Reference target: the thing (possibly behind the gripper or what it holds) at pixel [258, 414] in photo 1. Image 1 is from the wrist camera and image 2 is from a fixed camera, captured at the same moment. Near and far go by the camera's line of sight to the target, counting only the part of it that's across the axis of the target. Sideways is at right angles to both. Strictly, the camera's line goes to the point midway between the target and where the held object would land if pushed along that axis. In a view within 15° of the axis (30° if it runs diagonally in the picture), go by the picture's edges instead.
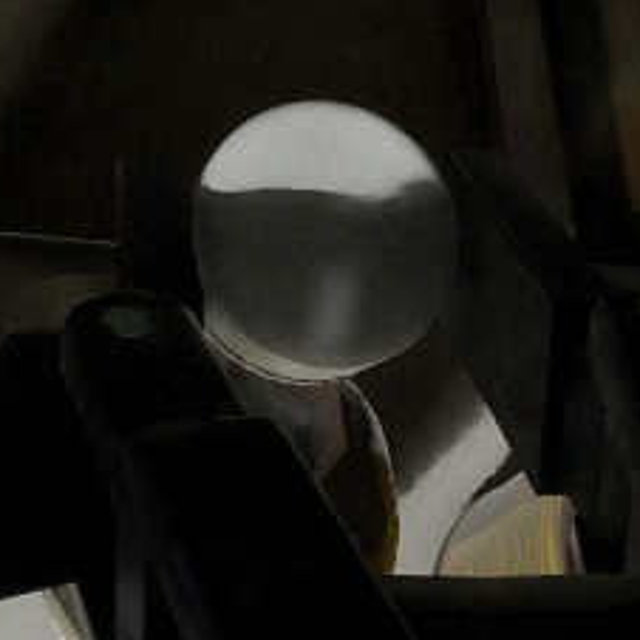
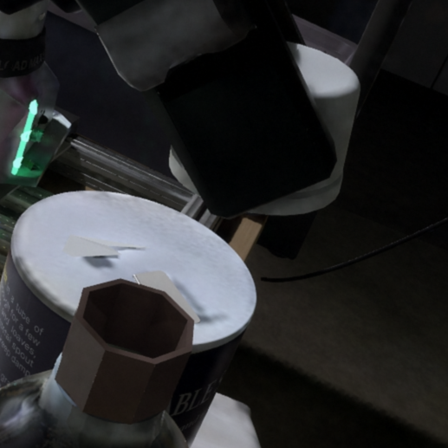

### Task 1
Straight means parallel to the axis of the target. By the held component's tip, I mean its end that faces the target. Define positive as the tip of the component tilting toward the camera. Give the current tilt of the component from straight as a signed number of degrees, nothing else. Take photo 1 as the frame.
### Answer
-10
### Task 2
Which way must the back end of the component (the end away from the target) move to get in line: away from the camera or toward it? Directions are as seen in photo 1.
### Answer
Away from the camera
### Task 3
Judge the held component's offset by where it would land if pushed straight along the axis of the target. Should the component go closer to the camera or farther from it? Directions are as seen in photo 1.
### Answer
Closer
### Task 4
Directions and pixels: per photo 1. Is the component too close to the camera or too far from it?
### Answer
Too far
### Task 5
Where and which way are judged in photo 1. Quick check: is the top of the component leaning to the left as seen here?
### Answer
No.
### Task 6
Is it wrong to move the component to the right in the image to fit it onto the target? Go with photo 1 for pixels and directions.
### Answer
No
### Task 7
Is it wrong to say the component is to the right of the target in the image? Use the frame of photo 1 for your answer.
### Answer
Yes
